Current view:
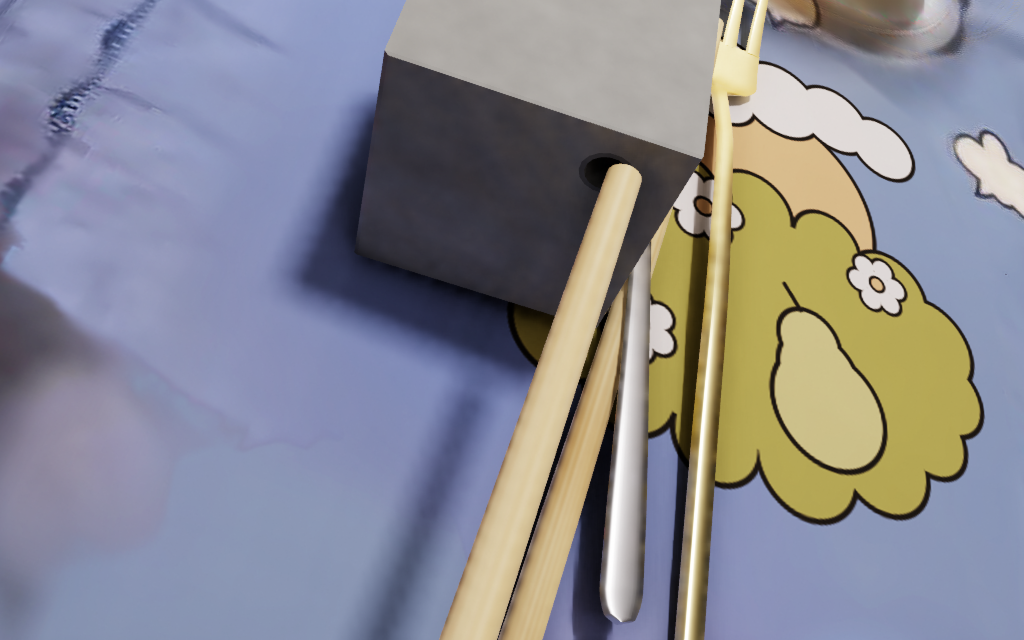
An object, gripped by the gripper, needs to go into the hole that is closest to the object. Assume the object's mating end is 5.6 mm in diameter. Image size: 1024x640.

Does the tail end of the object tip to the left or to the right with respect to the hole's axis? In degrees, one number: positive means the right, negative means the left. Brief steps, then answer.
Leading end at (625, 173)
50 mm back along its center line: (527, 463)
If it were straight, that would be at (572, 473)
The difference has a component of 45.9 px to the left
At about 8.37 px/mm, that's 45.9 / 8.37 = 5.5 mm
Its tail end leans asin(5.5 / 50) = 6° that way, so its leading end points to the right
Answer: -6
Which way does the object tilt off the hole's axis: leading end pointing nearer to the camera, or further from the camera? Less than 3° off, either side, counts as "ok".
ok
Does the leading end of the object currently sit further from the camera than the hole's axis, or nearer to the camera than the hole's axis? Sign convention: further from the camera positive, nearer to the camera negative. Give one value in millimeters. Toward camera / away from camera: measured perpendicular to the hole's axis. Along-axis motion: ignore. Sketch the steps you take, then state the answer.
Leading end at (625, 173), hole at (606, 173)
Gap along the axis ≈ 3.7 mm
Pushed straight in, it lands at (628, 156)
Its miss has a component of 21.1 px nearer to the camera
Scale that way ≈ 4.62 px/mm
Offset = 21.1 / 4.62 = 4.6 mm
Answer: -4.6
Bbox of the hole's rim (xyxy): [584, 157, 629, 189]
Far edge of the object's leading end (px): (623, 185)
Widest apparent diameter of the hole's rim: 45 px
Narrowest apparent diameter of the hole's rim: 32 px
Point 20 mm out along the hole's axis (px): (587, 272)
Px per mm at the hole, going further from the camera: 4.5
